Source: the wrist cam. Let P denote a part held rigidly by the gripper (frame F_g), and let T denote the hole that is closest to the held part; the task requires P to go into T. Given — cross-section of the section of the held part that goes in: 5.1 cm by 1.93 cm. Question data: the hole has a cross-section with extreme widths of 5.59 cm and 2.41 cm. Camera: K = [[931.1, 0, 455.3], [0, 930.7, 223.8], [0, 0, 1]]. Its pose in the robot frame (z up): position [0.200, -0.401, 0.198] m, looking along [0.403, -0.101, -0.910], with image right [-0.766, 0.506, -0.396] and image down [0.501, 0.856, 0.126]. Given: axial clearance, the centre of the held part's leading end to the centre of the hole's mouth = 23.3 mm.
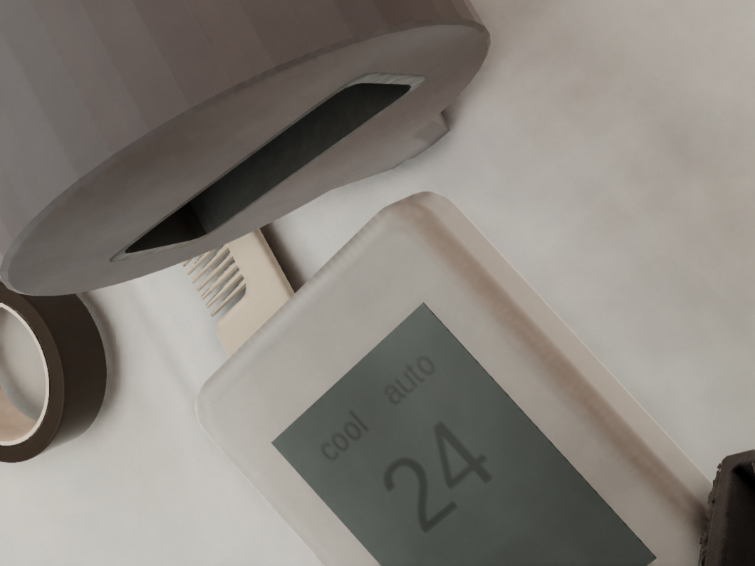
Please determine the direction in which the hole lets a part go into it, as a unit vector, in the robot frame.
[-0.02, -1.00, 0.00]
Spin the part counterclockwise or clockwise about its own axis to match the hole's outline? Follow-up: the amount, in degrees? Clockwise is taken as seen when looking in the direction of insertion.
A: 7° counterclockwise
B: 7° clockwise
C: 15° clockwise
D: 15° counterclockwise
A
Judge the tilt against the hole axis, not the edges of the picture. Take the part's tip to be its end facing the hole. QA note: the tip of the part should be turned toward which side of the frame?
Right
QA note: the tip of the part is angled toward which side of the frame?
Left
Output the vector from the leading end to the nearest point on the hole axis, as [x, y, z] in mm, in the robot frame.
[5.0, -0.1, -14.3]
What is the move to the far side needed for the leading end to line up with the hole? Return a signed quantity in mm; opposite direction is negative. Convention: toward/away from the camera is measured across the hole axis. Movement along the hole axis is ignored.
14.7
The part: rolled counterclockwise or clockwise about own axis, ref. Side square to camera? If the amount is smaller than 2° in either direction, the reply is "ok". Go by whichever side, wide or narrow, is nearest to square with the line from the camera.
counterclockwise
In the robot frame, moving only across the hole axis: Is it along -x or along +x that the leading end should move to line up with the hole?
+x
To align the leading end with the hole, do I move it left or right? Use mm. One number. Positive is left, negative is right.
-3.6
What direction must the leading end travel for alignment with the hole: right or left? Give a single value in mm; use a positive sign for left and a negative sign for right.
-3.6
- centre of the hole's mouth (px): (266, 170)
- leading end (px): (305, 289)
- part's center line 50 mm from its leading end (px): (522, 529)
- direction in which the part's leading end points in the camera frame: [-0.68, -0.74, 0.04]
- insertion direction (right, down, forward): [-0.49, -0.87, 0.09]
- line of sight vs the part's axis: 84°
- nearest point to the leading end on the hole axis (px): (330, 286)
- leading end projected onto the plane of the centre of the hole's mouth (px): (236, 161)
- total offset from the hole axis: 15.2 mm
